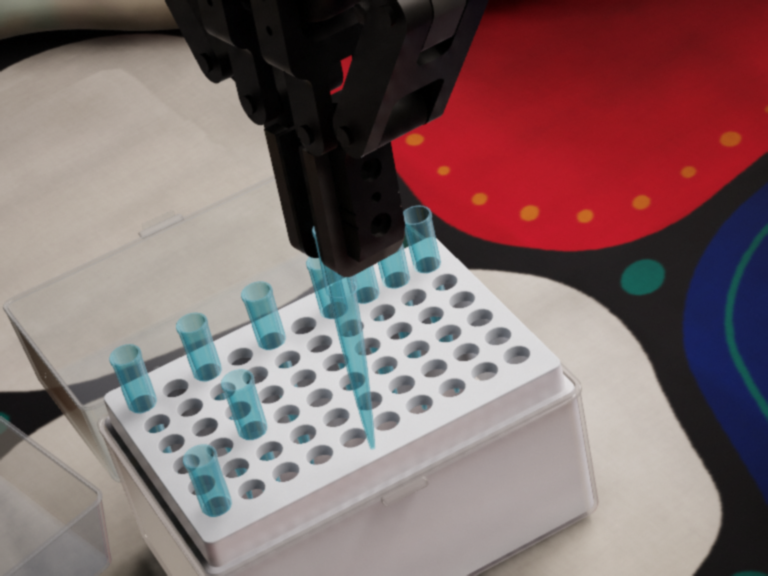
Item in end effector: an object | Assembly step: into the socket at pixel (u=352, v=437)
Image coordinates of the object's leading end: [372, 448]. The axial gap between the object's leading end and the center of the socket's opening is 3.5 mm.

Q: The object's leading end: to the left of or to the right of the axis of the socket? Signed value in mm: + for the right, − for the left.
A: 5
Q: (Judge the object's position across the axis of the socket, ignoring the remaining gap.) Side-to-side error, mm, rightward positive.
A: 5 mm
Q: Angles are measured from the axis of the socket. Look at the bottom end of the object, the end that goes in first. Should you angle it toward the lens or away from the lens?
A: away
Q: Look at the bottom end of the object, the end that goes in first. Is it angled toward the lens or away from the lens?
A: toward
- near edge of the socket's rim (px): [355, 446]
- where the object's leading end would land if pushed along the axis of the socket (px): [375, 457]
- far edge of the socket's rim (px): [350, 428]
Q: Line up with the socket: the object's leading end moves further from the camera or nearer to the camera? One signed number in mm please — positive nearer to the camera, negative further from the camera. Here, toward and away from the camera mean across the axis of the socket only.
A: -10
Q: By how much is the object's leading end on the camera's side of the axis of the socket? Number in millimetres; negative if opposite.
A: 10
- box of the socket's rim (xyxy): [339, 428, 366, 447]
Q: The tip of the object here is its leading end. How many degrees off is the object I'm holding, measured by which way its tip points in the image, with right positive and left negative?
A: -3°
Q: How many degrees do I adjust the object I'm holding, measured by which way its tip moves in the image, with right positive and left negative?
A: 3°
